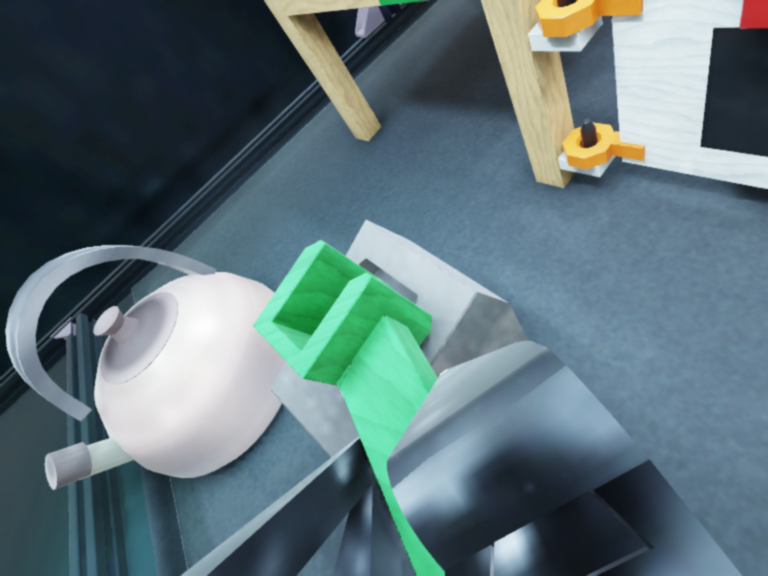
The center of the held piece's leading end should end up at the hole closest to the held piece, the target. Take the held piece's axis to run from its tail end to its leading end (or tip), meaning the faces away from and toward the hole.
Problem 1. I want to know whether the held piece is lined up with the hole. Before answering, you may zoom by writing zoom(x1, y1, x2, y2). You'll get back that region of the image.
zoom(260, 210, 530, 480)
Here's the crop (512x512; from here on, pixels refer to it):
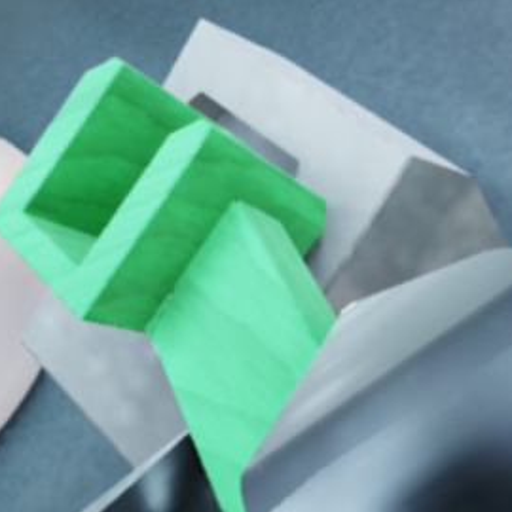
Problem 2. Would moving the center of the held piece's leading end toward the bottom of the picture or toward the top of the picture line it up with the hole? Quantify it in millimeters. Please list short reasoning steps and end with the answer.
Leading end at [238, 242], hole at [201, 204]
Gap along the axis ≈ 4.7 mm
Pushed straight in, it lands at [253, 242]
Its miss has a component of 33.5 px toward the bottom of the picture
Scale that way ≈ 5.67 px/mm
Offset = 33.5 / 5.67 = 5.9 mm
Answer: Up, 5.9 mm
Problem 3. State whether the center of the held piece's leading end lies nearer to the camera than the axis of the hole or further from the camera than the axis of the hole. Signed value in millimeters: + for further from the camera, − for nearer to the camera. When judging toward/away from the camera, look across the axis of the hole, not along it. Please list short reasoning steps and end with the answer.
Leading end at [238, 242], hole at [201, 204]
Gap along the axis ≈ 4.7 mm
Pushed straight in, it lands at [253, 242]
Its miss has a component of 55.1 px nearer to the camera
Scale that way ≈ 4.78 px/mm
Offset = 55.1 / 4.78 = 11.5 mm
Answer: -11.5
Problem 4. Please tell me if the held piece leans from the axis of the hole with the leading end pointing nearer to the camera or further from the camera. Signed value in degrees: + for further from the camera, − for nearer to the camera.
1
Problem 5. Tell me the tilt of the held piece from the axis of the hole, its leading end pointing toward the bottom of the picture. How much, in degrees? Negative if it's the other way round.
11
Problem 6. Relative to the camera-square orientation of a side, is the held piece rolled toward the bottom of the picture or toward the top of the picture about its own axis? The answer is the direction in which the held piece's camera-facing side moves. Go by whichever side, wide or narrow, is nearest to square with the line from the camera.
Down
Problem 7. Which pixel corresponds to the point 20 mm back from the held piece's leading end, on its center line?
[174, 213]
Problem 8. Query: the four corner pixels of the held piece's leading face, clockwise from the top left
[240, 140], [337, 209], [237, 353], [149, 271]
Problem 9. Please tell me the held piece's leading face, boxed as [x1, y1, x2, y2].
[149, 140, 337, 353]
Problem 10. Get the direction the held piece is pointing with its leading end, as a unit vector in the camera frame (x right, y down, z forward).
[0.48, 0.31, 0.82]
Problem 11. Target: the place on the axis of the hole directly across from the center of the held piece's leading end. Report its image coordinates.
[186, 202]
